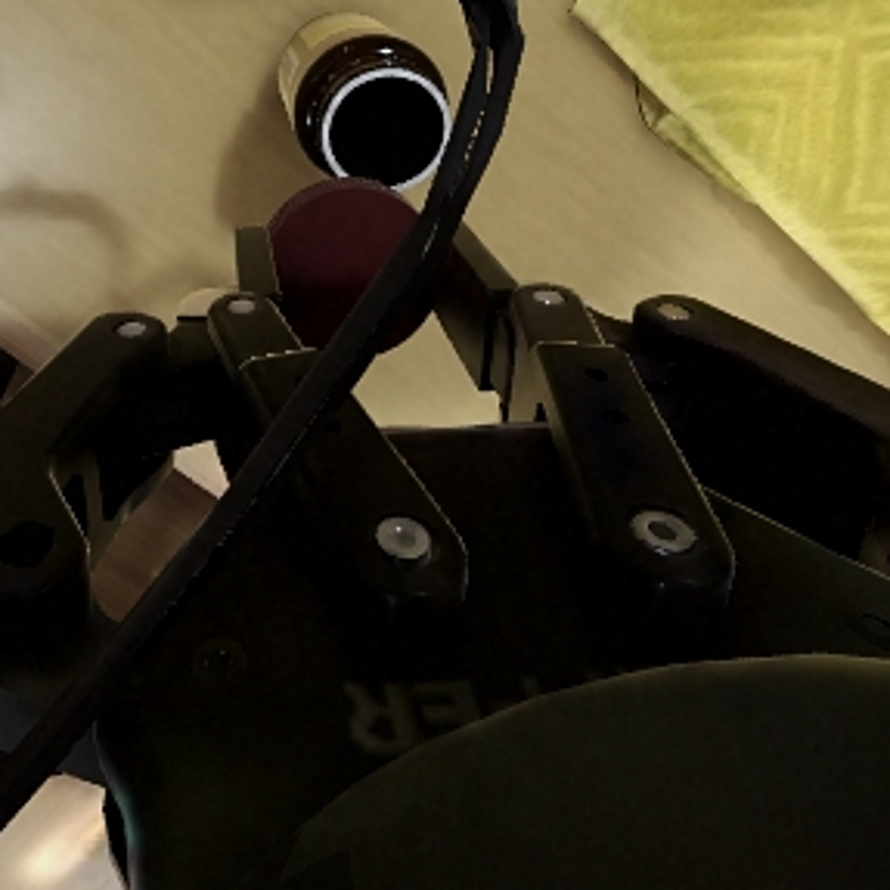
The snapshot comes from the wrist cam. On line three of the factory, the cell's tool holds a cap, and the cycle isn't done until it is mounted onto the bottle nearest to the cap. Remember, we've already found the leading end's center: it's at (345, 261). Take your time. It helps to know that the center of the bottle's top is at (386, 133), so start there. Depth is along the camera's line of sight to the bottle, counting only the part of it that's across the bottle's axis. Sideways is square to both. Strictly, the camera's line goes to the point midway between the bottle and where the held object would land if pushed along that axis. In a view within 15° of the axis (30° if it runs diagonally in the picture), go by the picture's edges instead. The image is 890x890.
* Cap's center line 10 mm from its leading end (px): (353, 276)
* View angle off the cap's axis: 22°
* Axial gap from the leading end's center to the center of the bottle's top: 34 mm
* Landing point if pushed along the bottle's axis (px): (325, 207)

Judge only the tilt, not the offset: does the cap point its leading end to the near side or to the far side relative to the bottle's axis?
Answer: Far side

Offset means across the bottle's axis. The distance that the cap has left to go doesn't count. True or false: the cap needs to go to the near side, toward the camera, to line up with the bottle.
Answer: True

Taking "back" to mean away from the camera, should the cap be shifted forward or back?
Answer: forward

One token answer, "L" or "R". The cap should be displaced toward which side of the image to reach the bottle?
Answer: R

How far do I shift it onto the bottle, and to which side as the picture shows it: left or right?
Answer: 24 mm to the right
